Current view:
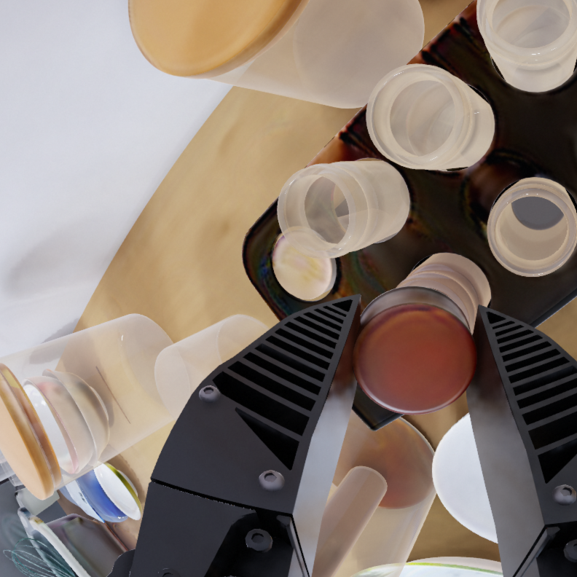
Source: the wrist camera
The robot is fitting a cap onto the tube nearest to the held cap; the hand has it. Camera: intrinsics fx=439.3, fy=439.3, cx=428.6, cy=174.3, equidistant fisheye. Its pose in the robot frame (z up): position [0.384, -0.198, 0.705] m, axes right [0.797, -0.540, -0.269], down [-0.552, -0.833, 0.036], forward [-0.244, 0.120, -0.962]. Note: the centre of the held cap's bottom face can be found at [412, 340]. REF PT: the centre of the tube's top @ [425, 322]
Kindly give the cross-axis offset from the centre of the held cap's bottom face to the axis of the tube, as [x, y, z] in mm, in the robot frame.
[0.1, 0.5, 0.0]
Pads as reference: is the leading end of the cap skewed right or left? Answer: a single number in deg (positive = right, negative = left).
-1.0
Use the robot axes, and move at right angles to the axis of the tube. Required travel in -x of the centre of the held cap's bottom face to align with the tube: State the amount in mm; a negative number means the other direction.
-0.1
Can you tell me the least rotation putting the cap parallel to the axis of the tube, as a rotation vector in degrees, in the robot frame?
[-9, -18, 0]
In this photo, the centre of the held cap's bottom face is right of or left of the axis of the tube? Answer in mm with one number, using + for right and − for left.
0.2
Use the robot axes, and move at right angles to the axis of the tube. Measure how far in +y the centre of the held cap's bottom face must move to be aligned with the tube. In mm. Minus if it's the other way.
0.5
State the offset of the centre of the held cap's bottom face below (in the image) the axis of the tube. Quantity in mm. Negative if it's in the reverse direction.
0.4
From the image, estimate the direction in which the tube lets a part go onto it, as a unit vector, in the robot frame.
[0.00, 0.00, -1.00]
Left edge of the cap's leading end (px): [354, 340]
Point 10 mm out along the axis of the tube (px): [415, 335]
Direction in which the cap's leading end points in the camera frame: [-0.07, 0.01, 1.00]
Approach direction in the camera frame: [0.27, -0.04, 0.96]
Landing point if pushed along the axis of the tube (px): [426, 324]
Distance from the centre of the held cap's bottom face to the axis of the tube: 0.5 mm
